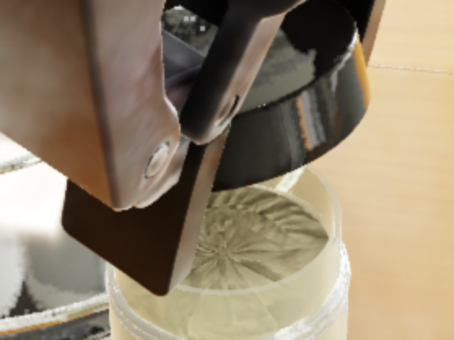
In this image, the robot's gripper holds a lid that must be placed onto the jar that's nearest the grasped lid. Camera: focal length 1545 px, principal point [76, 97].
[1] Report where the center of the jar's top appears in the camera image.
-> [224, 213]

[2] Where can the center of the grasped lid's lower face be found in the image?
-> [234, 117]

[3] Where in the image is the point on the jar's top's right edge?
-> [342, 211]

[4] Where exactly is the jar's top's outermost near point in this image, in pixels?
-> [226, 296]

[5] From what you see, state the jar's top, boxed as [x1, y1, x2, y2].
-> [110, 140, 341, 294]

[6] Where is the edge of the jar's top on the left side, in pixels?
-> [108, 215]

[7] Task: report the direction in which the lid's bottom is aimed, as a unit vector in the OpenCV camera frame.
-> [0.27, 0.85, 0.45]

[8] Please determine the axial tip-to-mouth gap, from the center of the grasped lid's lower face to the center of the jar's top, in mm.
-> 21.9 mm

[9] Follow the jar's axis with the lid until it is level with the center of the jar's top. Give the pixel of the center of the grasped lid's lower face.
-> [236, 216]

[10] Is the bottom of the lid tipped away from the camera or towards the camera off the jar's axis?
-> towards

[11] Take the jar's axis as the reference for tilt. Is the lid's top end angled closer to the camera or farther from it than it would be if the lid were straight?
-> It's angled farther from the camera.

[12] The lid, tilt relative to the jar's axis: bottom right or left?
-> right

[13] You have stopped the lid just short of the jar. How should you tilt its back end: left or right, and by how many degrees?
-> Right, 12°

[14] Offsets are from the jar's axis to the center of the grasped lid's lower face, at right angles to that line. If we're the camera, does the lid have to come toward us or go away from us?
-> away from us

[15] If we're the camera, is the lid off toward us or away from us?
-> toward us

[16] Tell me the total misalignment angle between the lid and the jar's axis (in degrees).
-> 15 deg
